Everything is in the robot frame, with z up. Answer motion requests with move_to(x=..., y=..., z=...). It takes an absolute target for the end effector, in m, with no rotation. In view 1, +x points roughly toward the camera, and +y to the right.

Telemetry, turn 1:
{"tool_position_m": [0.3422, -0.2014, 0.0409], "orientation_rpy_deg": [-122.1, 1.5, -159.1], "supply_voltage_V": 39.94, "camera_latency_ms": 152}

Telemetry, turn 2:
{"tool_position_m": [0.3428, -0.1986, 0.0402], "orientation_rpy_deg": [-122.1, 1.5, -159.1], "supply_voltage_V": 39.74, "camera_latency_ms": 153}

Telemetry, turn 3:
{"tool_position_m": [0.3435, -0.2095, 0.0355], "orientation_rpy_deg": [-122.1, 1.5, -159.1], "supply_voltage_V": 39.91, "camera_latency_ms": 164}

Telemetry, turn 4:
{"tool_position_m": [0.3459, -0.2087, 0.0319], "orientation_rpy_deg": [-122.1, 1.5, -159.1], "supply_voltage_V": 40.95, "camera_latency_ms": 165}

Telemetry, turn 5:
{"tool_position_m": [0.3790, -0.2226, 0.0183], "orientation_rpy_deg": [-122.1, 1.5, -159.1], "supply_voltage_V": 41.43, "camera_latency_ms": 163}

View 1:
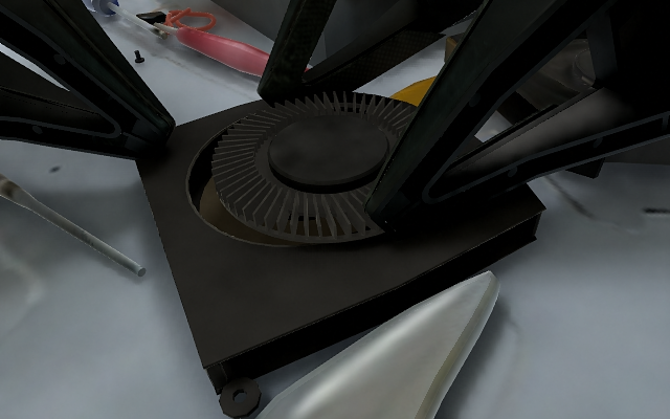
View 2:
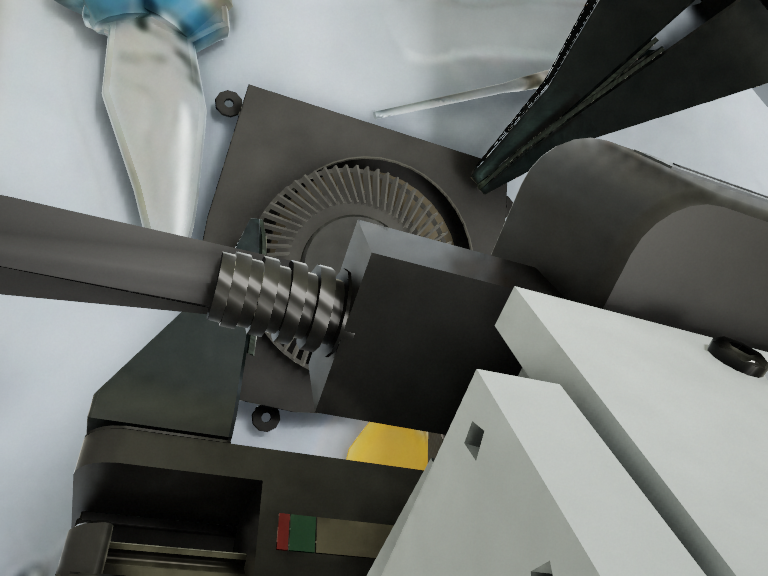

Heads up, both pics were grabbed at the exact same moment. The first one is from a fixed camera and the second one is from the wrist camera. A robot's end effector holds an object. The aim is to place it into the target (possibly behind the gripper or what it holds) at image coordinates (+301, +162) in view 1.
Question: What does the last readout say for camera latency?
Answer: 163 ms

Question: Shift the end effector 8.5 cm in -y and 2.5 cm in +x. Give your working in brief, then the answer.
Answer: Now at [0.3790, -0.2226, 0.0183]
Move by [0.0250, -0.0850, 0.0000]
x: 0.3790 + 0.0250 = 0.4040
y: -0.2226 - 0.0850 = -0.3076
z: 0.0183 + 0.0000 = 0.0183
Answer: move_to(x=0.4040, y=-0.3076, z=0.0183)

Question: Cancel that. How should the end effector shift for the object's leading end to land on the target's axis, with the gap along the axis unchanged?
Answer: move_to(x=0.3747, y=-0.2298, z=0.0183)

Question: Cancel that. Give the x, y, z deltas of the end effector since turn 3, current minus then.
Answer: [0.0355, -0.0131, -0.0172]
